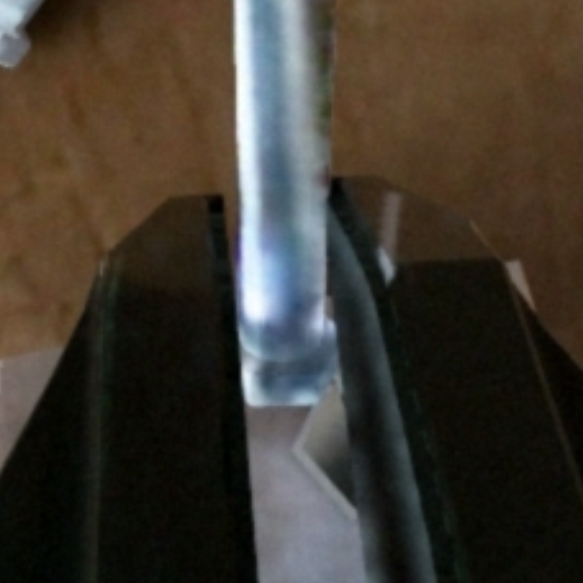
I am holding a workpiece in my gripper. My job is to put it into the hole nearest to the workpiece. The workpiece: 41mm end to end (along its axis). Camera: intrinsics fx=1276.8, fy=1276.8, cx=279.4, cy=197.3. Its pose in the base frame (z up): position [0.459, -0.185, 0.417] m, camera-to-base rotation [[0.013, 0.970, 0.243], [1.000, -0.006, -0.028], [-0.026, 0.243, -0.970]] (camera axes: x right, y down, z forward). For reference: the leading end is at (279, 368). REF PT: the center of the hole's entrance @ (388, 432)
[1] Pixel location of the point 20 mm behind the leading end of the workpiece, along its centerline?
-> (284, 186)

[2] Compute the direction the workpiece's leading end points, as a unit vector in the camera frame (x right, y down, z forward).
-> [-0.02, 0.82, 0.57]

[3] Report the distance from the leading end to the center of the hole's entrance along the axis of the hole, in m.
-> 0.0124

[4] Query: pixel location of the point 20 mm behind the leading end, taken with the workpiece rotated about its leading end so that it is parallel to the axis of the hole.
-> (232, 214)

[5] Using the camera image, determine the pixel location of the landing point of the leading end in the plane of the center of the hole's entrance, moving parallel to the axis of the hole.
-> (303, 446)

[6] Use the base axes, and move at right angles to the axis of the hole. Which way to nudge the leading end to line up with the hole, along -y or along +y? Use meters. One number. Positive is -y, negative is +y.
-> -0.0082

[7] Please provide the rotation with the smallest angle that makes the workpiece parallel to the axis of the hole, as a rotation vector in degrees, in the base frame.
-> [5, 9, 11]

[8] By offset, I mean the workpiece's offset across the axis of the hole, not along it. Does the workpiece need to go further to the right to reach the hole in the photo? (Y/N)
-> Y

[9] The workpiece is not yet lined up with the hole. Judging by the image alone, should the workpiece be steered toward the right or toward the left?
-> Toward the right

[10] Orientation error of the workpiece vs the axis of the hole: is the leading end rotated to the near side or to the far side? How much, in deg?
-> 7 degrees to the near side

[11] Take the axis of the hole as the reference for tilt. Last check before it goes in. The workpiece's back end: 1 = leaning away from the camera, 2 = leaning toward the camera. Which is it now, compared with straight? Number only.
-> 1

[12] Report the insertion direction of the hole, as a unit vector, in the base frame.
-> [0.85, 0.16, -0.50]

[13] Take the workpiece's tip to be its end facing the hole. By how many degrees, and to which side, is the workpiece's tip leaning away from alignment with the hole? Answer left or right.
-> 13 degrees, left
